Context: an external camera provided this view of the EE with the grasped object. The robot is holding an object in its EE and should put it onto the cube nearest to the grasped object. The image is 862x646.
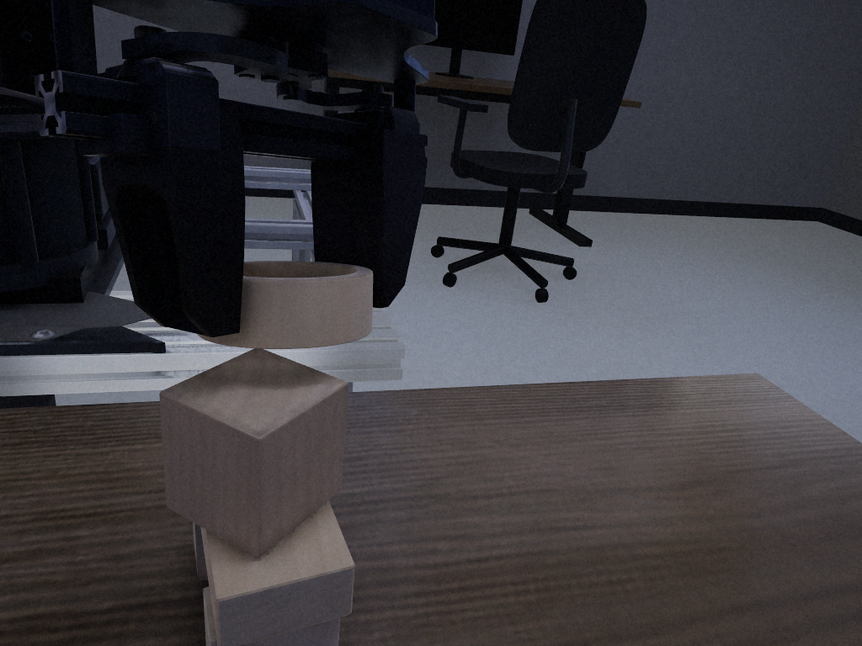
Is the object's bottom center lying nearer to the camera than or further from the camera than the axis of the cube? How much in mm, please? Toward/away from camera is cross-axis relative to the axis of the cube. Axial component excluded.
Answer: 18.2 mm further

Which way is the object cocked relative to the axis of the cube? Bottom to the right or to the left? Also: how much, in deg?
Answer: 1 deg right

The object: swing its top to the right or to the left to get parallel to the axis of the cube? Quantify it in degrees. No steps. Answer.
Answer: 1 deg right

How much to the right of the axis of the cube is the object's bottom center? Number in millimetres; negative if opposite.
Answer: 6.4

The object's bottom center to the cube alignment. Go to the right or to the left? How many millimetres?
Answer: 6.4 mm left

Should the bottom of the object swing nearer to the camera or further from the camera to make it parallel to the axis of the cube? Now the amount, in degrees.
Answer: 13 deg further

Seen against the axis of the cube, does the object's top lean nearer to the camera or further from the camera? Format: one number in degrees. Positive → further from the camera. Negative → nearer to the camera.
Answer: 13
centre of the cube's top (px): (258, 385)
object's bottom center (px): (287, 330)
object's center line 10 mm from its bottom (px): (286, 289)
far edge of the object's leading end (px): (286, 314)
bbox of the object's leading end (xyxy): [197, 314, 372, 349]
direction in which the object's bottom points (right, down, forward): [-0.03, 0.98, 0.19]
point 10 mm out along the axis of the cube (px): (258, 345)
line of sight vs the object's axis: 78 deg
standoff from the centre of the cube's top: 5.2 mm
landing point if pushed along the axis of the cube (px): (286, 348)
